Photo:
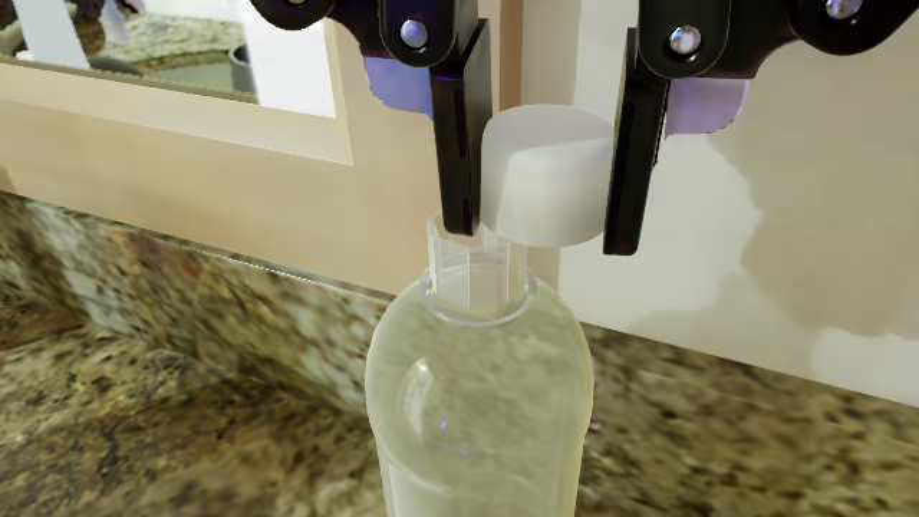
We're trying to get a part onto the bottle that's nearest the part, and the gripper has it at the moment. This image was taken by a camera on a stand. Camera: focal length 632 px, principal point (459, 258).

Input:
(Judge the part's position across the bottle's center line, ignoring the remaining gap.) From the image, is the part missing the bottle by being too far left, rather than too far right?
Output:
No

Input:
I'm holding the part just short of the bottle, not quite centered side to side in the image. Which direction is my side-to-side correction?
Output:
Leftward.

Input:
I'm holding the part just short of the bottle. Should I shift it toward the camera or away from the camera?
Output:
I should shift it away from the camera.

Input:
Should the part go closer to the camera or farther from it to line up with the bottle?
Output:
Farther

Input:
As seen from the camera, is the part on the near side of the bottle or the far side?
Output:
near
